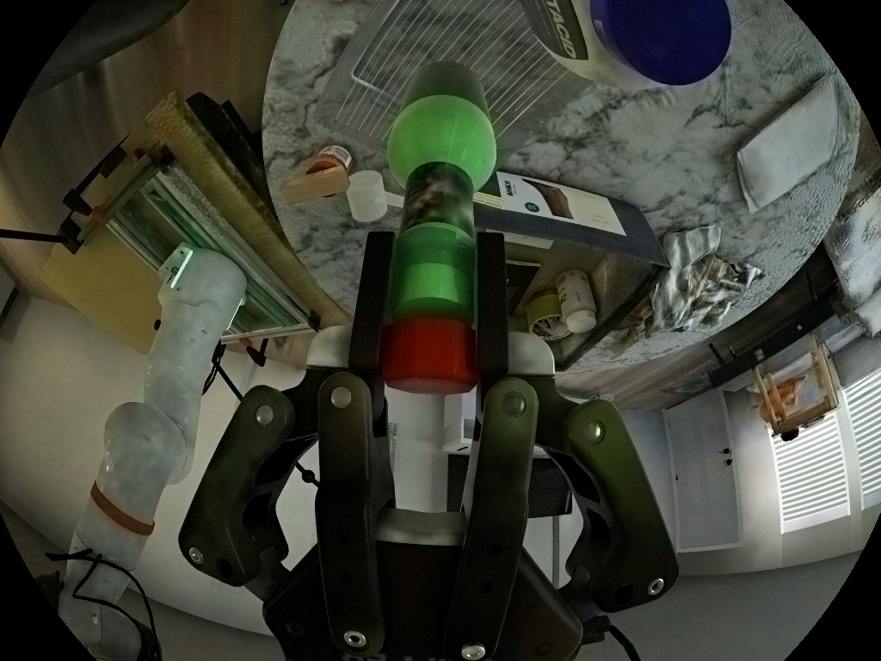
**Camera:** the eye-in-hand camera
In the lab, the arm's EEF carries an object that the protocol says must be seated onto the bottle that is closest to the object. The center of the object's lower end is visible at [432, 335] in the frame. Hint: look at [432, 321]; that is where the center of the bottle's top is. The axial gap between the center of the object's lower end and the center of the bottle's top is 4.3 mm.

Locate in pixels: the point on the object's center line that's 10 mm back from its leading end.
[430, 373]

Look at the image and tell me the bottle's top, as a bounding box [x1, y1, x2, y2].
[391, 296, 474, 341]

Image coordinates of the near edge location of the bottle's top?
[433, 296]

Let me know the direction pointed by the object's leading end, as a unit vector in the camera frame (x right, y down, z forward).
[0.04, -0.93, 0.37]

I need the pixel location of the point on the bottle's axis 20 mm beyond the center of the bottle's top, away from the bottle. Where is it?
[428, 393]

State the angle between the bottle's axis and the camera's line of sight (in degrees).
58 deg

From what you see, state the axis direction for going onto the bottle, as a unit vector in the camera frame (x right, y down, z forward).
[0.03, -0.86, 0.51]

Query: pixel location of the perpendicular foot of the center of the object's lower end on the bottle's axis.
[431, 335]

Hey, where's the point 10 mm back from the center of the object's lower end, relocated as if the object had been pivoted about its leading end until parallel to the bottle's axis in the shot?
[430, 371]

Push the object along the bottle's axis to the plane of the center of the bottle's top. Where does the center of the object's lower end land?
[433, 321]

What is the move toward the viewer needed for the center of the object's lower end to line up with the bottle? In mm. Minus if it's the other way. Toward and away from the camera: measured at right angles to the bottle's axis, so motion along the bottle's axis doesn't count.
0

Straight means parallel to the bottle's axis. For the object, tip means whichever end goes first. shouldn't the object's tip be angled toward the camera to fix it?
no

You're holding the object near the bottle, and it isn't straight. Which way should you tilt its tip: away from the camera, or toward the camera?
away

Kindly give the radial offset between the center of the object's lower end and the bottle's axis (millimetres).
0 mm
